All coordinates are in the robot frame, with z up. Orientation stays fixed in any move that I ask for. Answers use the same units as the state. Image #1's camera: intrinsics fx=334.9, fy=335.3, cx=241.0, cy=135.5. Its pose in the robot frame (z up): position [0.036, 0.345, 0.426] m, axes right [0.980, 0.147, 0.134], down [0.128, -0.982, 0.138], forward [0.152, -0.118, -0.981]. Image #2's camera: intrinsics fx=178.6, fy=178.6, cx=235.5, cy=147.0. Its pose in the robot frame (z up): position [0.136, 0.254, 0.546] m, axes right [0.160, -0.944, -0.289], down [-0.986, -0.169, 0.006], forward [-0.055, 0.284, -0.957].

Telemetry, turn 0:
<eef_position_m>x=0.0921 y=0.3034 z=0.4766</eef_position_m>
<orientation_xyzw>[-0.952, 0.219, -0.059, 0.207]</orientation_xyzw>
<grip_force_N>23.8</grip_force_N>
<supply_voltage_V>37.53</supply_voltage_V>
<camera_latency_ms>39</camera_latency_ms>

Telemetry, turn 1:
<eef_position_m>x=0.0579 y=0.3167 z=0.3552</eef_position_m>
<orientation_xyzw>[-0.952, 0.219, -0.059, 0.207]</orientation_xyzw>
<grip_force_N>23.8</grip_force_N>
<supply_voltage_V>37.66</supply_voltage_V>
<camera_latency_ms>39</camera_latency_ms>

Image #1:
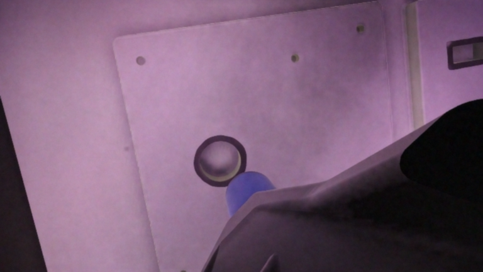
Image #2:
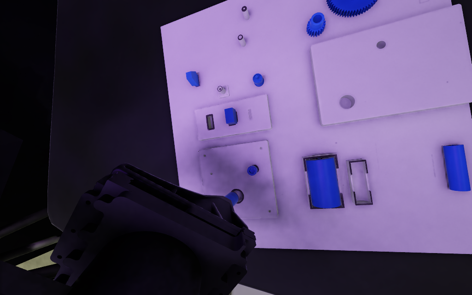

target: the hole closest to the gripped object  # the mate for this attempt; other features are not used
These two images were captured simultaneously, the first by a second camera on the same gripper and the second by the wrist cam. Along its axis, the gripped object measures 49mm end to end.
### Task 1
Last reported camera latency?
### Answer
39 ms
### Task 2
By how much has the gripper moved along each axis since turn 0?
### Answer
x=-0.0342 y=0.0133 z=-0.1214
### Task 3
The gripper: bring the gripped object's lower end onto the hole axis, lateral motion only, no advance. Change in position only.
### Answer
x=-0.0077 y=0.0031 z=0.0000
